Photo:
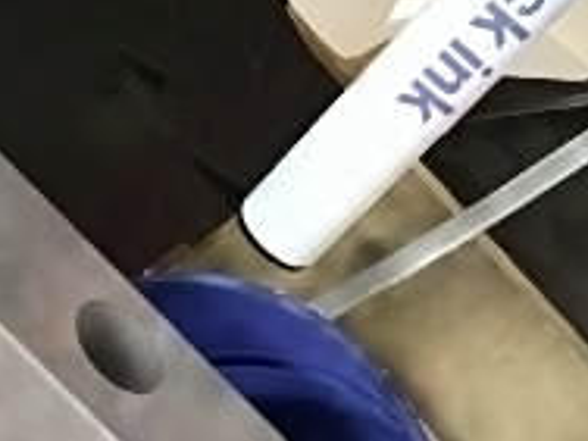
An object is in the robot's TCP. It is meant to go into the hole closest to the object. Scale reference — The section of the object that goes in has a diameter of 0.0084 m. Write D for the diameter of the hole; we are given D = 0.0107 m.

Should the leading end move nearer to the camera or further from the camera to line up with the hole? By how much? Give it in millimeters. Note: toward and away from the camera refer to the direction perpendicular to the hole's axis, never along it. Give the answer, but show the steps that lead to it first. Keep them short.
Leading end at x=268, y=241, hole at x=120, y=346
Gap along the axis ≈ 16.6 mm
Pushed straight in, it lands at x=152, y=343
Its miss has a component of 25.5 px further from the camera
Scale that way ≈ 5.61 px/mm
Offset = 25.5 / 5.61 = 4.5 mm
Final answer: 4.5 mm nearer
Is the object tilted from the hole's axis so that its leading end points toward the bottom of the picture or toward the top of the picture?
Down
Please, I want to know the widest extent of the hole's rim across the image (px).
112
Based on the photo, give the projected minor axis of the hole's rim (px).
63
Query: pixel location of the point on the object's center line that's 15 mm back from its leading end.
x=381, y=124
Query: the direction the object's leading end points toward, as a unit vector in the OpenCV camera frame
[-0.62, 0.68, 0.40]
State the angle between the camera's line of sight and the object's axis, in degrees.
67
